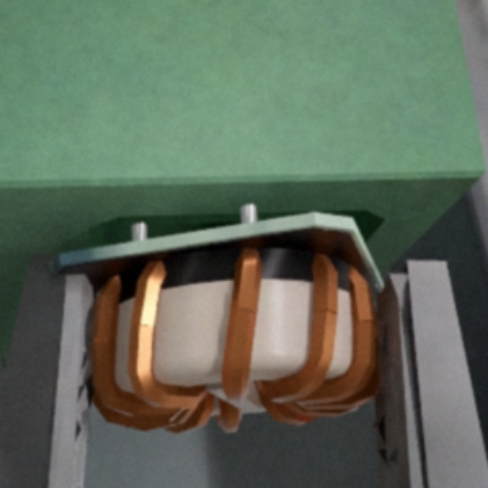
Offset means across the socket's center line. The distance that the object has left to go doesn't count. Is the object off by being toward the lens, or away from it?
Toward the lens, 12 mm.

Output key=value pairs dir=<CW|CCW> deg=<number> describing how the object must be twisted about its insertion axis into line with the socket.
dir=CW deg=25

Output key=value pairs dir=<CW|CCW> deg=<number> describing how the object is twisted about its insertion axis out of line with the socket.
dir=CCW deg=25

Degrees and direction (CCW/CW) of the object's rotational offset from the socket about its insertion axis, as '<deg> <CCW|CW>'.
25 CCW

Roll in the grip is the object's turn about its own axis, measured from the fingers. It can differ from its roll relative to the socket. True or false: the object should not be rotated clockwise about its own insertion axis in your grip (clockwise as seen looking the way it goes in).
False

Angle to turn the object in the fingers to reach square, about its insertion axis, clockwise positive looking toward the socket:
+16°
